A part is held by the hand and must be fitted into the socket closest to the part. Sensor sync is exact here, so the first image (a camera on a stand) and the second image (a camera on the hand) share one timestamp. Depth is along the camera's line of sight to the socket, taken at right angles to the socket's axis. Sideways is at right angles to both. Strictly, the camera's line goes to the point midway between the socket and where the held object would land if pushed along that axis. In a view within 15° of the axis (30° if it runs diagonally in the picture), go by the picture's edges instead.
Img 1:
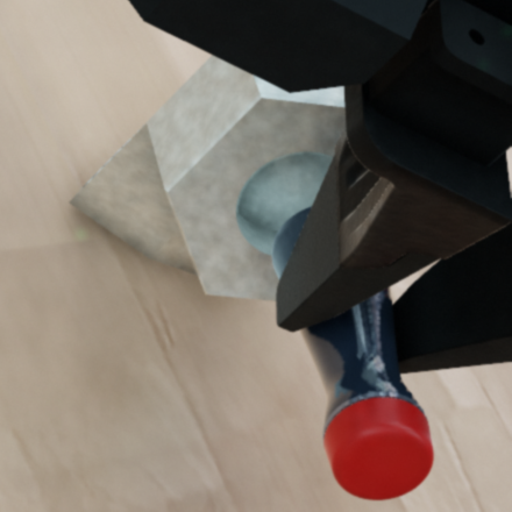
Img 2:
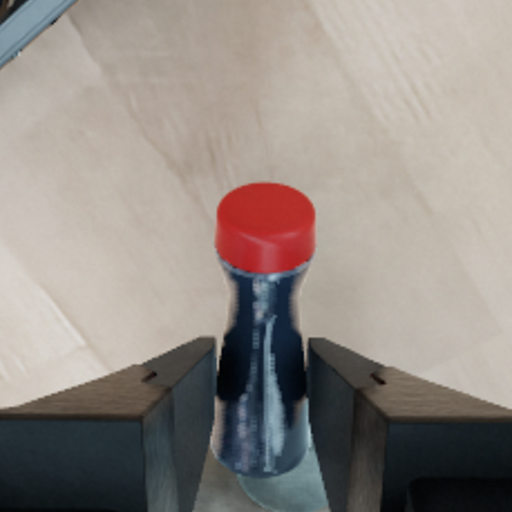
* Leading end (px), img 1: [326, 246]
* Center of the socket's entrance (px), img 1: [298, 205]
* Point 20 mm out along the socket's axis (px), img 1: [319, 262]
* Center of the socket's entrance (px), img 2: [292, 466]
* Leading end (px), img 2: [260, 440]
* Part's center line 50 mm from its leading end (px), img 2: [264, 263]
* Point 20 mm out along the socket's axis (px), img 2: [295, 410]
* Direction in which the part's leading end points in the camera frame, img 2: [-0.02, 0.72, 0.69]
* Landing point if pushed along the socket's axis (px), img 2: [260, 456]
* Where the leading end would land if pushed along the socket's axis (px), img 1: [320, 229]
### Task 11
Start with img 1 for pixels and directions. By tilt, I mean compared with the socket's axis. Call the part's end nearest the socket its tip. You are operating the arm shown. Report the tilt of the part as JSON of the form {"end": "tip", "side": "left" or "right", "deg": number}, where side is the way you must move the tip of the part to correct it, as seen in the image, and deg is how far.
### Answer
{"end": "tip", "side": "left", "deg": 3.9}
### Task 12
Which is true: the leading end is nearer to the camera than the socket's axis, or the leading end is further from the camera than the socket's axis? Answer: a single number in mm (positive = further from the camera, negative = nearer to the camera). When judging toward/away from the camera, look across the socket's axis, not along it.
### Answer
+7
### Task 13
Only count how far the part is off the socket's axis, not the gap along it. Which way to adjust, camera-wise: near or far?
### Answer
Near.
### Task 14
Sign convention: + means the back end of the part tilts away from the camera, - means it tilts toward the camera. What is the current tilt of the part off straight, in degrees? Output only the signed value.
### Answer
+2.0
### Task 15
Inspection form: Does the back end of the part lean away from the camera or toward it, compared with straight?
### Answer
The back end leans 2.0° away from the camera.
